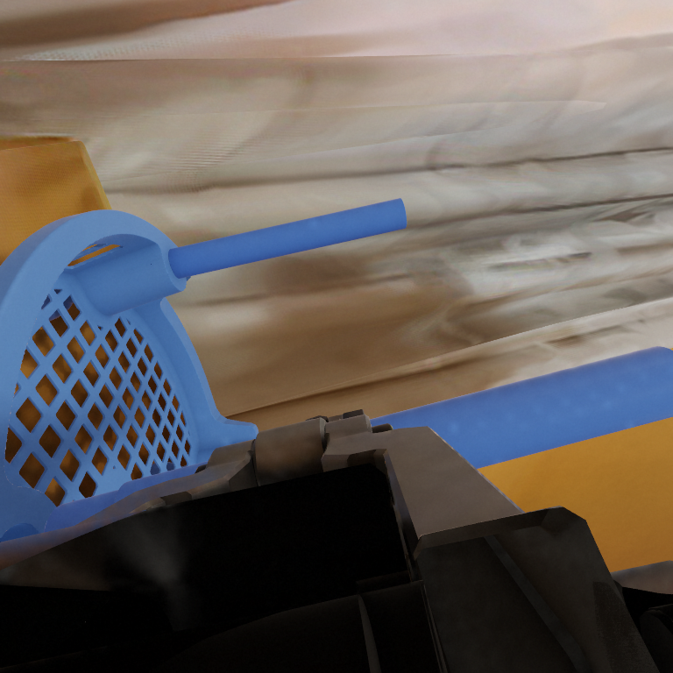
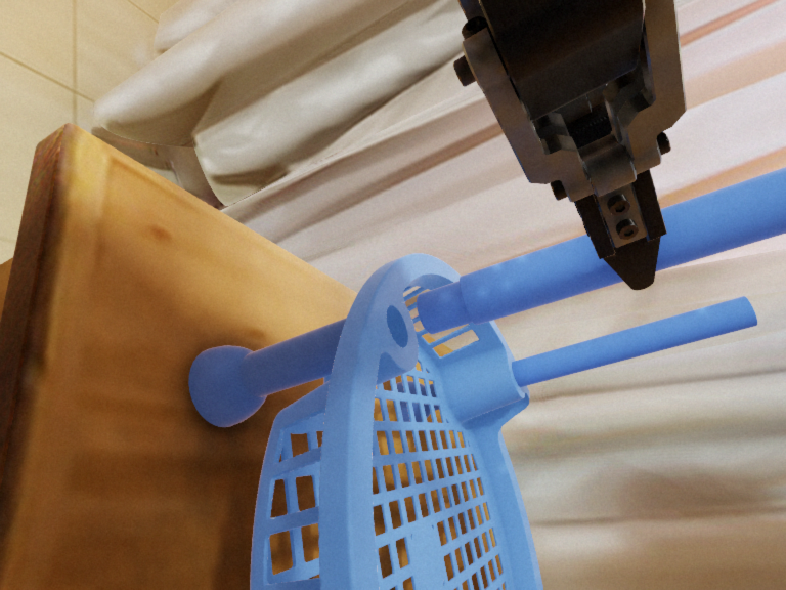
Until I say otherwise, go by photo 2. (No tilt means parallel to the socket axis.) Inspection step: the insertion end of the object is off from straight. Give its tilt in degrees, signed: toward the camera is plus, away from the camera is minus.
3°
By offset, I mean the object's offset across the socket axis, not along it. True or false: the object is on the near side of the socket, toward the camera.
False
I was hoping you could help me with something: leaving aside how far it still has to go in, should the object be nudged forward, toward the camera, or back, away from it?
forward
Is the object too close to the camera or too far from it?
Too far
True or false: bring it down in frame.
True
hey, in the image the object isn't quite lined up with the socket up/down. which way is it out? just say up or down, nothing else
up
